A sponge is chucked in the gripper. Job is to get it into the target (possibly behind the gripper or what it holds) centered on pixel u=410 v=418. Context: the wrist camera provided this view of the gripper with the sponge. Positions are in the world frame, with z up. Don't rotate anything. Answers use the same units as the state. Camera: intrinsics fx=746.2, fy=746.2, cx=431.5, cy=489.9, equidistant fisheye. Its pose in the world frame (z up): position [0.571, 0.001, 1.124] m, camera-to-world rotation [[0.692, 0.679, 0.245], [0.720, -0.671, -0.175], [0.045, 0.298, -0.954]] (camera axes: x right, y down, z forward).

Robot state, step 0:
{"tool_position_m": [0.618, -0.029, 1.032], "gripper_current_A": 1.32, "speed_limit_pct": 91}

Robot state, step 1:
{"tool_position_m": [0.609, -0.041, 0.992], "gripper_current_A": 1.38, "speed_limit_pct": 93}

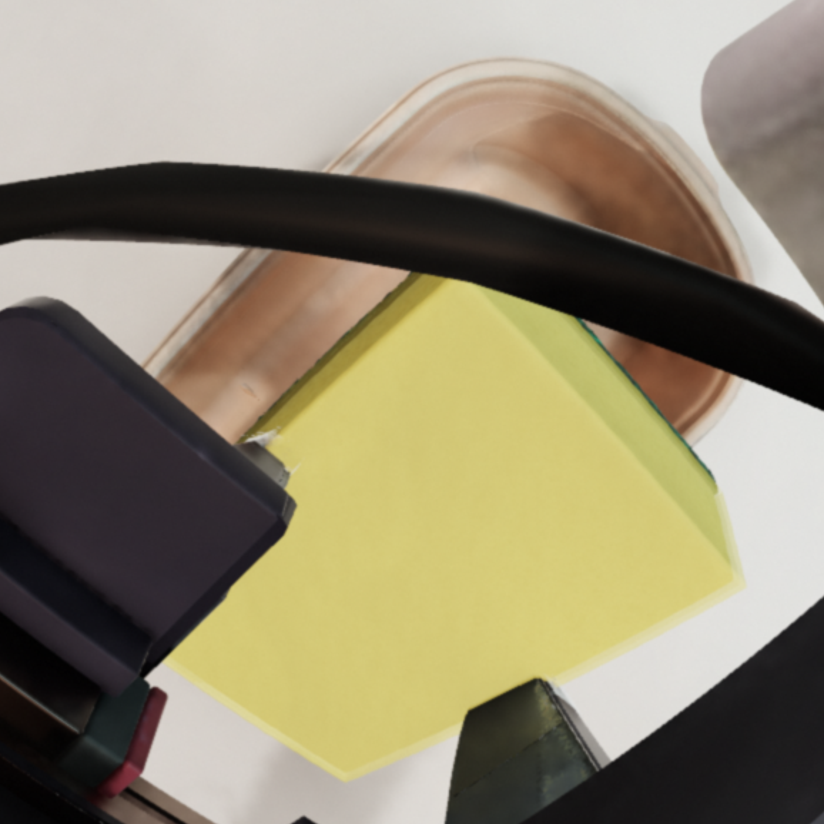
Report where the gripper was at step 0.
[0.618, -0.029, 1.032]
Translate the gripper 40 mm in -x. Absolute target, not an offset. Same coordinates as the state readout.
[0.569, -0.041, 0.992]
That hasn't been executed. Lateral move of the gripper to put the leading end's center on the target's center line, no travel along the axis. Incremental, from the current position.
[-0.007, 0.008, 0.000]
